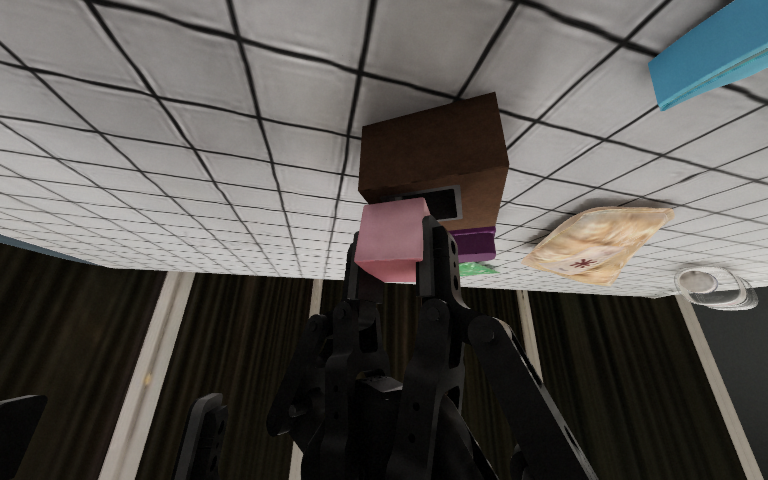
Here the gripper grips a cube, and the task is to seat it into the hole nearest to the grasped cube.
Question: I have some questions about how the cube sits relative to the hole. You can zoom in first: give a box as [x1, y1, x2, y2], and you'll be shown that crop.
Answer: [280, 140, 480, 340]
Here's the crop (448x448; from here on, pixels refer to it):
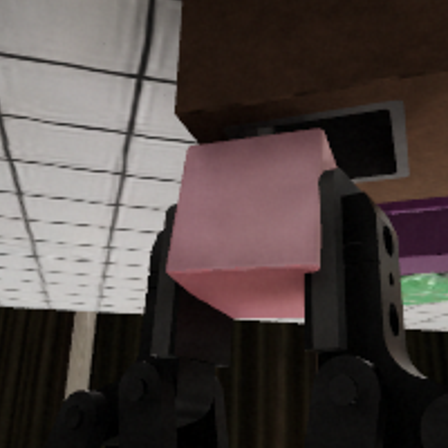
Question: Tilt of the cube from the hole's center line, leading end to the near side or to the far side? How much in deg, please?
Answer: 7 degrees to the far side
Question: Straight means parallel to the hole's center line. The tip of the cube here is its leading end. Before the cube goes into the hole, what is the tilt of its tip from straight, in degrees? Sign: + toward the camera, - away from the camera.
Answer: -7°
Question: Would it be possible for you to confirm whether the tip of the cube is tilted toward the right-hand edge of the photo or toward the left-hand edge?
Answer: It is tilted toward the right-hand edge.
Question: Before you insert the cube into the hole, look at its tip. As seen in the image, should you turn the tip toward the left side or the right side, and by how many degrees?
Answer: The left side, 4 degrees
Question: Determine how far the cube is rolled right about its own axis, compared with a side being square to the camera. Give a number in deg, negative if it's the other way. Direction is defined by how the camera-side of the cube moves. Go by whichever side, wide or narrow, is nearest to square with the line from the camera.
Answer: -20
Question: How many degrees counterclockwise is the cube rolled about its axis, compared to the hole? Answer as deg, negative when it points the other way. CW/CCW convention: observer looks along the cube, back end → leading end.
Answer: 3
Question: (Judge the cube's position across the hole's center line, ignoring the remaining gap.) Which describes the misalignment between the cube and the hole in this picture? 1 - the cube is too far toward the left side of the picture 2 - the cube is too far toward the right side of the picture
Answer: 1
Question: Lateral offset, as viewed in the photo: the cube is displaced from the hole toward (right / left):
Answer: Left
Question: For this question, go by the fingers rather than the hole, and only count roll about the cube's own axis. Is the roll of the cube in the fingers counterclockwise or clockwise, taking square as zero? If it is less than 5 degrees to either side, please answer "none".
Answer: clockwise
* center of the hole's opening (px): (323, 154)
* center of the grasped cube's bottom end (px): (272, 173)
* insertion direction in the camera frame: [0.02, -0.94, 0.35]
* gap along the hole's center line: 4.3 mm
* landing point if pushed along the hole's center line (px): (272, 157)
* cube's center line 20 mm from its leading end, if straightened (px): (272, 249)
